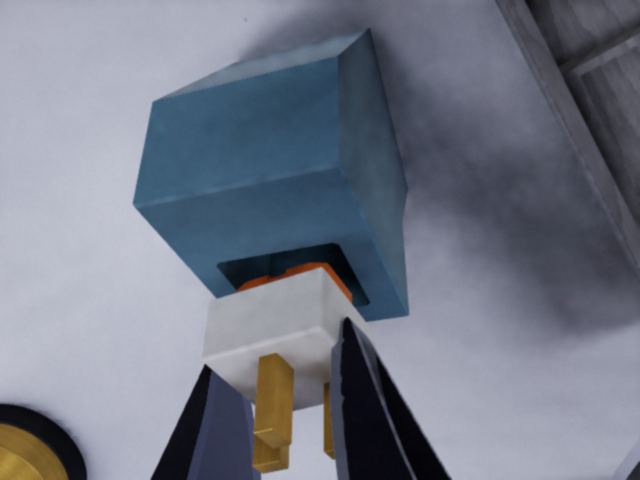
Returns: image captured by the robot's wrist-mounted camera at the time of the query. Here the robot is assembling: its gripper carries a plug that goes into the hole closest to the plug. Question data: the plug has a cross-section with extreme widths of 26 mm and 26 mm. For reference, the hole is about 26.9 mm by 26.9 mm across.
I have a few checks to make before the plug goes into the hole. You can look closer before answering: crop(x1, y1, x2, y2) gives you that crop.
crop(180, 140, 520, 480)
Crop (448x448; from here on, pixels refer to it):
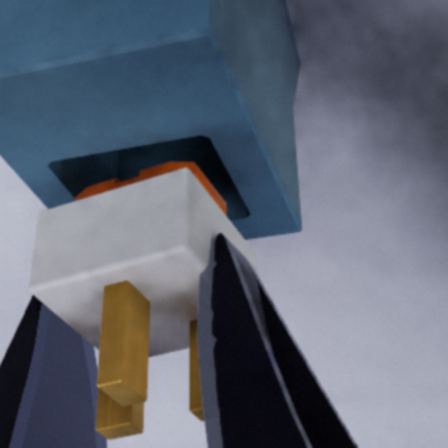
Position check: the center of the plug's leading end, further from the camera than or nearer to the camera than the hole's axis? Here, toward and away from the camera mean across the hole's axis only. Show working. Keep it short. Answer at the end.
Leading end at (151, 199), hole at (153, 191)
Gap along the axis ≈ 3.5 mm
Pushed straight in, it lands at (151, 180)
Its miss has a component of 10.8 px nearer to the camera
Scale that way ≈ 3.13 px/mm
Offset = 10.8 / 3.13 = 3.5 mm
Answer: Nearer
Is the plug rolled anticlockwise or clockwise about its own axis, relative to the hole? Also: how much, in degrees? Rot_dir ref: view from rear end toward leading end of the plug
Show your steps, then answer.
Across its leading end, its midline runs from (93, 216) to (212, 181)
Matched to the hole, that would run from (89, 211) to (215, 186)
So it's rolled about 8° anticlockwise
Answer: 8° anticlockwise
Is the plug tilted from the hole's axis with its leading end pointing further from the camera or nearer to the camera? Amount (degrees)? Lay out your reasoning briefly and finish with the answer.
If it were straight, the plug would be seen about 60° from end-on
It's seen about 53° from end-on
Its rear end leans 60 - 53 = 7° nearer to the camera, so its leading end points further from the camera
Answer: 7° further
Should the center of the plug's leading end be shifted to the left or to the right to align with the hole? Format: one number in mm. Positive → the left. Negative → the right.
-0.3
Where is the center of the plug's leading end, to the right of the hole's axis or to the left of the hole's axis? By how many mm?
0.3 mm left
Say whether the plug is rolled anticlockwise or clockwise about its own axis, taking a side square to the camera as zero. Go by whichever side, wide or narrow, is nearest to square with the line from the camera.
Anticlockwise
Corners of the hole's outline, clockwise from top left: (45, 162), (207, 134), (252, 217), (108, 238)
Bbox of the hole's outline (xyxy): [45, 134, 252, 238]
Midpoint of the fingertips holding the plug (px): (149, 273)
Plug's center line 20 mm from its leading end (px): (147, 308)
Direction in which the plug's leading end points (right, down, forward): [0.01, -0.76, 0.65]
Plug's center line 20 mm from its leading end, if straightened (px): (147, 315)
